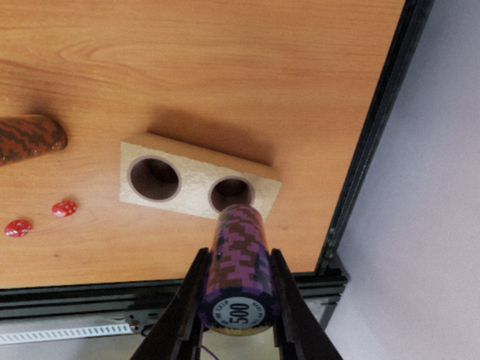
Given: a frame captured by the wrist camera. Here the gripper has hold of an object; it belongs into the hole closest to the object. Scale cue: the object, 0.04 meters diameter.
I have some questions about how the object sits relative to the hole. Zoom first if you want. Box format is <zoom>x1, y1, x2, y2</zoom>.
<zoom>160, 110, 410, 360</zoom>
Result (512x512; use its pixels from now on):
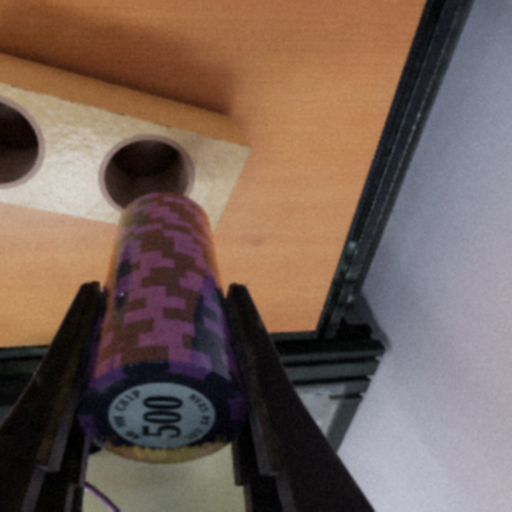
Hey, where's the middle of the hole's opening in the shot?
(147, 178)
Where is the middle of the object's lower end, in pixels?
(163, 232)
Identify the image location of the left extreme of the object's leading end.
(117, 235)
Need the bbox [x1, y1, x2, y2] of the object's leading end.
[116, 191, 210, 269]
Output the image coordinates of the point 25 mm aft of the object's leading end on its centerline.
(163, 277)
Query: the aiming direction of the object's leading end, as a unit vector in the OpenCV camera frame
[0.01, -0.39, 0.92]
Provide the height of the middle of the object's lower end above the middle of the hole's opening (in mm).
36.9
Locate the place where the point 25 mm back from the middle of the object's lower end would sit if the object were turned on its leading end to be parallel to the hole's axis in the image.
(170, 278)
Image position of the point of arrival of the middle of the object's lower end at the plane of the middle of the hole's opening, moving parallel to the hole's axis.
(157, 186)
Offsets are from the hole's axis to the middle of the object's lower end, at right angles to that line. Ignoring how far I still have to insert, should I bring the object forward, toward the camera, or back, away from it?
I should bring it forward.
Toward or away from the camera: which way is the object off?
Away from the camera
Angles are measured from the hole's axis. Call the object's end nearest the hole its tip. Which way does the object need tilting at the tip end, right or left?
Left
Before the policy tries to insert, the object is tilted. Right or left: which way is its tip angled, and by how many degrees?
Right, 5.3 degrees
